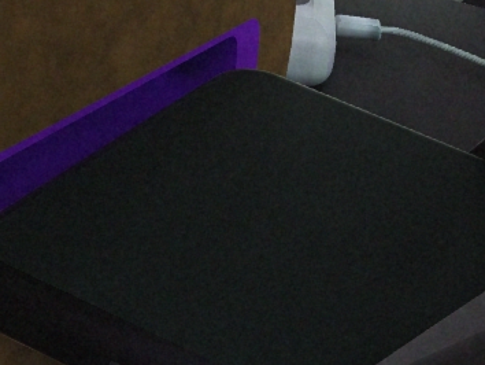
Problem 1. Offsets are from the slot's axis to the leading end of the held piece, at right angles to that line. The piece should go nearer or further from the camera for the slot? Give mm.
Further, 2.0 mm.
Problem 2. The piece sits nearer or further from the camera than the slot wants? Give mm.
Nearer, 2.0 mm.
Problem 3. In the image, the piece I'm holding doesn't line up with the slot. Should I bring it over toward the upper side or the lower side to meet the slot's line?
upper
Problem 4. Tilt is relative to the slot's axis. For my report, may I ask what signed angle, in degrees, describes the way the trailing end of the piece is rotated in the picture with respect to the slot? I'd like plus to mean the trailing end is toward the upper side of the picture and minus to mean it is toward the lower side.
-3.2°
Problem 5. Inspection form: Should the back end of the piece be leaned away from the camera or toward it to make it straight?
The back end should be leaned 3.6° toward the camera.
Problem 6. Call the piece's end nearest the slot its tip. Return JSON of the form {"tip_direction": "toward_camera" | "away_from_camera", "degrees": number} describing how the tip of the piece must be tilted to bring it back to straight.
{"tip_direction": "away_from_camera", "degrees": 3.6}
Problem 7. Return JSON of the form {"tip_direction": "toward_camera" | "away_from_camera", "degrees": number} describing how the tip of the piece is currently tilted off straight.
{"tip_direction": "toward_camera", "degrees": 3.6}
